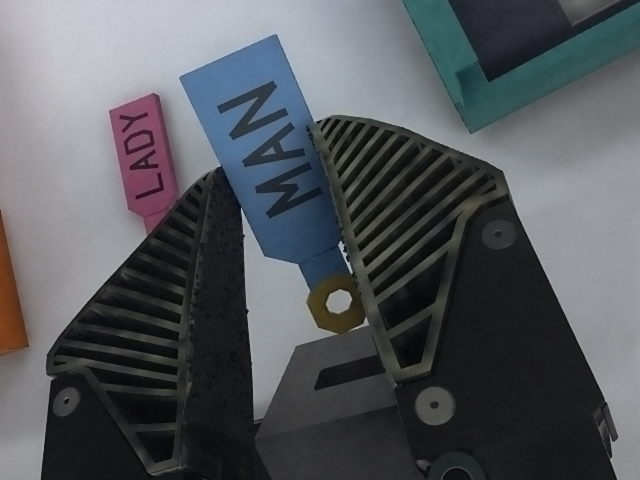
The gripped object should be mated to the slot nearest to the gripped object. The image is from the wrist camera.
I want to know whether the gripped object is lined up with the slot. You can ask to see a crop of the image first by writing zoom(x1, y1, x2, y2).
zoom(220, 100, 530, 410)
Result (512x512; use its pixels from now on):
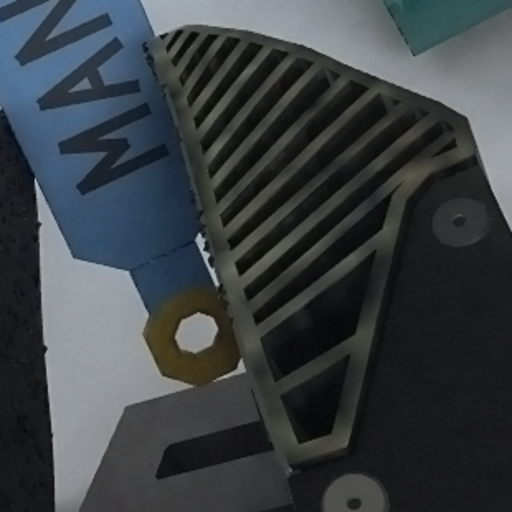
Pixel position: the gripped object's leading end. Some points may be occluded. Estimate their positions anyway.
[215, 374]
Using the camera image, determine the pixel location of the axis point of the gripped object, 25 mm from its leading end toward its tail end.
[145, 220]
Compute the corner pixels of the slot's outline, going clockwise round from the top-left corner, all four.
[166, 445], [287, 412], [281, 448], [153, 480]
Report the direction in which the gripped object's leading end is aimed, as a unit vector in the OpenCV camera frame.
[0.39, 0.88, 0.28]
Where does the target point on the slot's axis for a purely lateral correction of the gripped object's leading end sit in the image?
[193, 385]
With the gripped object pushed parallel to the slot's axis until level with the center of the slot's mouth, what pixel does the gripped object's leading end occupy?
[242, 435]
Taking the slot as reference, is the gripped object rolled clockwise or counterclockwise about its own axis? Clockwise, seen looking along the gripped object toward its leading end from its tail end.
Counterclockwise
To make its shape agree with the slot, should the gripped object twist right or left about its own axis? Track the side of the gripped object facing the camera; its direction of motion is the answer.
Left
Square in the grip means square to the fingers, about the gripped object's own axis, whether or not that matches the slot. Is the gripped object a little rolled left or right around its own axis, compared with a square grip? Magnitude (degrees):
Right, 16°
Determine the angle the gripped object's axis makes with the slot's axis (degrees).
1°
